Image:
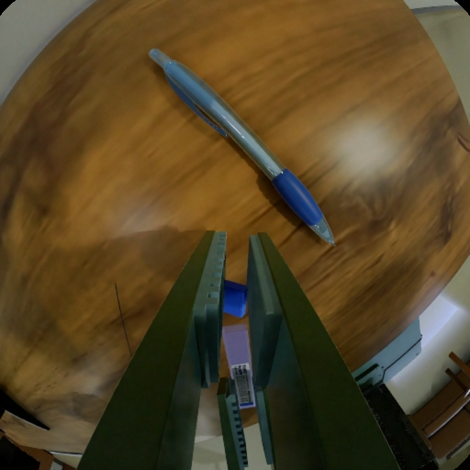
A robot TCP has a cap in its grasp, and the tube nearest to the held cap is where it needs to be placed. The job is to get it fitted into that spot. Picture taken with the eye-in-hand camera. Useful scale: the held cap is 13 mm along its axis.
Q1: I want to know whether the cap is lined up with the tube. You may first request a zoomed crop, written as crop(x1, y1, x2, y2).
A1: crop(170, 260, 270, 360)
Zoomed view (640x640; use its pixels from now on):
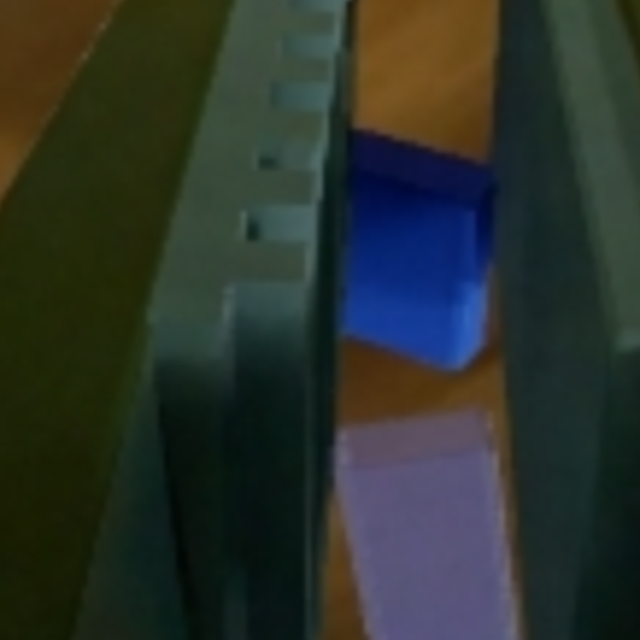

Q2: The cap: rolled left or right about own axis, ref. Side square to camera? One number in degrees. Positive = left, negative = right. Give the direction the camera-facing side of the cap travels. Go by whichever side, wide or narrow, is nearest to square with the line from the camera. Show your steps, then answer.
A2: Across its leading end, its midline runs from (340,314) to (473,360)
Square to the camera, that would run from (329,334) to (480,339)
So it's rolled about 27° left
Answer: 27

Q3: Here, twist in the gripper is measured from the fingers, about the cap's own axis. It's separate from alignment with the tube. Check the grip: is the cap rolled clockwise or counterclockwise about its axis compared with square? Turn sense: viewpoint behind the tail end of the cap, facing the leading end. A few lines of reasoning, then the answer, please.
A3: Across its leading end, its midline runs from (340,314) to (473,360)
Square in the fingers, that would run from (329,334) to (480,339)
So it's rolled about 28° clockwise
Answer: Clockwise

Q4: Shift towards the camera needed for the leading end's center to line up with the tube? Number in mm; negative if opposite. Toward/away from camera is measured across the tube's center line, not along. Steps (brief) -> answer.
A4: Leading end at (405,337), tube at (412,439)
Gap along the axis ≈ 8.7 mm
Pushed straight in, it lands at (420,438)
Its miss has a component of 0.7 px closer to the camera
Scale that way ≈ 10.03 px/mm
Offset = 0.7 / 10.03 = 0.1 mm
Answer: -0.1

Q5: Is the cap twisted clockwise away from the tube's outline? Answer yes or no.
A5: Yes

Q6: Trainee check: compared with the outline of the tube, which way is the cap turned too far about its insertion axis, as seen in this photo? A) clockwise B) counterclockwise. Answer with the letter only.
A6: A

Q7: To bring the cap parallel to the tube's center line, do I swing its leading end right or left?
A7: Right

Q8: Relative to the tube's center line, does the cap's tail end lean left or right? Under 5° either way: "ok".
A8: Right
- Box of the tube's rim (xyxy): [338, 410, 488, 468]
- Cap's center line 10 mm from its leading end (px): (410,202)
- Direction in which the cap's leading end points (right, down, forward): [-0.03, 0.95, 0.30]
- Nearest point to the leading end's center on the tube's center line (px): (396,338)
